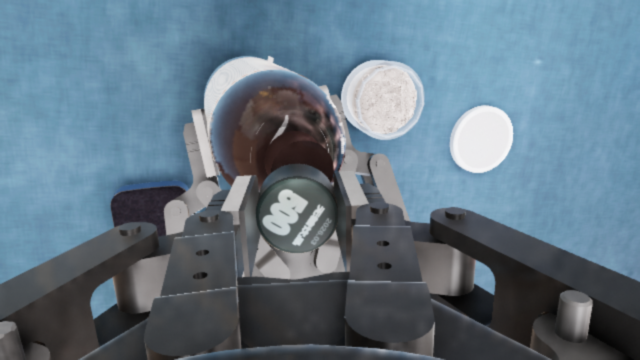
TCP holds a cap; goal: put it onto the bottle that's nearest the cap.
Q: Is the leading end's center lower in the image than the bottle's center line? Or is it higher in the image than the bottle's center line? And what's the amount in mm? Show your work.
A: Leading end at [297, 200], bottle at [302, 172]
Gap along the axis ≈ 5.1 mm
Pushed straight on, it lands at [294, 195]
Its miss has a component of 22.7 px down in the image
Scale that way ≈ 2.53 px/mm
Offset = 22.7 / 2.53 = 9.0 mm
Answer: 9.0 mm lower

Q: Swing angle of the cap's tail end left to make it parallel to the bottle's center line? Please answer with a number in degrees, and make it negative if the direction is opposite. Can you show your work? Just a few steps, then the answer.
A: Leading end at [297, 200]
10 mm back along its center line: [297, 210]
If it were straight, that would be at [303, 210]
The difference has a component of 5.8 px left
At about 2.84 px/mm, that's 5.8 / 2.84 = 2.0 mm
Its tail end leans asin(2.0 / 10) = 12° that way, so its leading end points right
Answer: -12

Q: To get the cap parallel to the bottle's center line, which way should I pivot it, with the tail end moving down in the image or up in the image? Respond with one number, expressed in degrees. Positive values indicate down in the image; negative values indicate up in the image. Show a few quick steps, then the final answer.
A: Leading end at [297, 200]
10 mm back along its center line: [297, 210]
If it were straight, that would be at [303, 210]
The difference has a component of 0.5 px down in the image
At about 2.7 px/mm, that's 0.5 / 2.7 = 0.2 mm
Its tail end leans asin(0.2 / 10) = 1° that way, so its leading end points up in the image
Answer: -1

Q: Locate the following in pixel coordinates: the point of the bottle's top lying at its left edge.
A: [270, 174]

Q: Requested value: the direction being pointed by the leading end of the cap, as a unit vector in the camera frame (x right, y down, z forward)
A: [-0.05, -0.32, 0.94]
